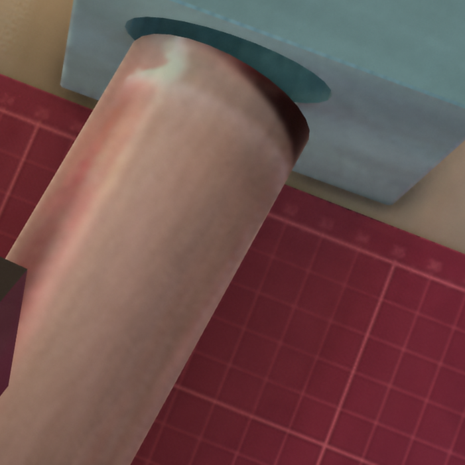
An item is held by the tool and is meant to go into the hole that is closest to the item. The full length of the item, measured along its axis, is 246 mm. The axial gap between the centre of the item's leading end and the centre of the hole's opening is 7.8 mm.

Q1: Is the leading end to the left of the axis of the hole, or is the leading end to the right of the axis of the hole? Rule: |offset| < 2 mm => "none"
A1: none

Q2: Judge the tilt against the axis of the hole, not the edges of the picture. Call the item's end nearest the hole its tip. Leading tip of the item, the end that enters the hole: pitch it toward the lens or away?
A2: Toward the lens

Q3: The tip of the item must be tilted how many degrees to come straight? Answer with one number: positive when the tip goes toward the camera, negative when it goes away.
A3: +12.5°

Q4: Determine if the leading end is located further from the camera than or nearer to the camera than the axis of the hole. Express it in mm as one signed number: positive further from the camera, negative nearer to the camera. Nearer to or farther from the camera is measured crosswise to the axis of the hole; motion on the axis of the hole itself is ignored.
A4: -1
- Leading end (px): (219,93)
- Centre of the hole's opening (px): (228,61)
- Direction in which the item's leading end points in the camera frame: [0.43, -0.79, 0.45]
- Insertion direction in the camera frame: [0.32, -0.92, 0.24]
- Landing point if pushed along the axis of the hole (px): (230,61)
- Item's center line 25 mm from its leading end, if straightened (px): (181,198)
